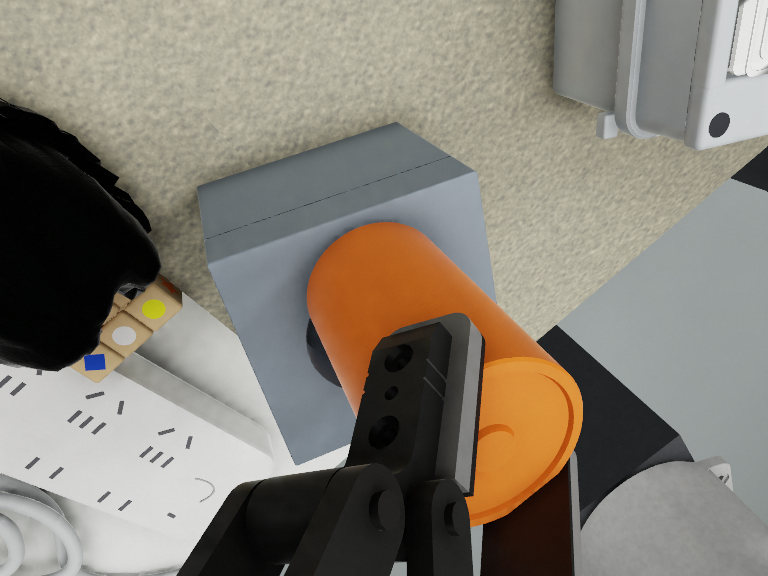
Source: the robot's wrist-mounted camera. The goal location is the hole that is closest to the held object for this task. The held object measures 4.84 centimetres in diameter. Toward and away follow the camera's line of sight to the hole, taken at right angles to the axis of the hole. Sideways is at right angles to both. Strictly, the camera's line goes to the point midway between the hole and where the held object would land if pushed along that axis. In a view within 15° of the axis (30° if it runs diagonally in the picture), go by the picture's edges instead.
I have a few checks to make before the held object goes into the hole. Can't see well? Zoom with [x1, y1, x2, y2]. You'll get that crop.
[100, 116, 560, 576]
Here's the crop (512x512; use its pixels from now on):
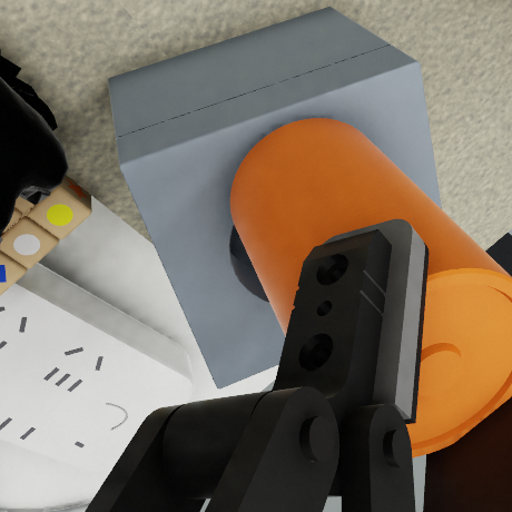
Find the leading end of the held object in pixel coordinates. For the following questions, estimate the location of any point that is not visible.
(308, 192)
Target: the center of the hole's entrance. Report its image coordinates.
(311, 238)
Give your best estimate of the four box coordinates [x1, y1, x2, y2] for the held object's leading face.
[229, 117, 381, 260]
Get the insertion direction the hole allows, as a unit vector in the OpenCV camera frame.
[-0.31, -0.44, 0.84]
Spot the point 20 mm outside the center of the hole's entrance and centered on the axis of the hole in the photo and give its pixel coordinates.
(331, 272)
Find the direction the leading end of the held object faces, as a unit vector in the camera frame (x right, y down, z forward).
[-0.33, -0.45, 0.83]
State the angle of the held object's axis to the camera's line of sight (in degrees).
33°
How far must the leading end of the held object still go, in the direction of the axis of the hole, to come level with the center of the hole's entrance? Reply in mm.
2.5 mm
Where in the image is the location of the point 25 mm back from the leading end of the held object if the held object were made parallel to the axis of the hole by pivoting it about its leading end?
(335, 233)
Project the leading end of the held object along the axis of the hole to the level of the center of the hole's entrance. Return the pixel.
(305, 188)
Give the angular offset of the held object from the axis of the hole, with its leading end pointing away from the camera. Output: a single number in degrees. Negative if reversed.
-1
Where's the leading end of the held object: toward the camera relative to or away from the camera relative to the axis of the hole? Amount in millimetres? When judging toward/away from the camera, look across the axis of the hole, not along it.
toward, 16.9 mm
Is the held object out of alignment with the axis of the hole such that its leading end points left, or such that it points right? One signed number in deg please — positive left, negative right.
+1
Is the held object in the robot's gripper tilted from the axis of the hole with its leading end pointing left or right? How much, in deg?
left, 1°
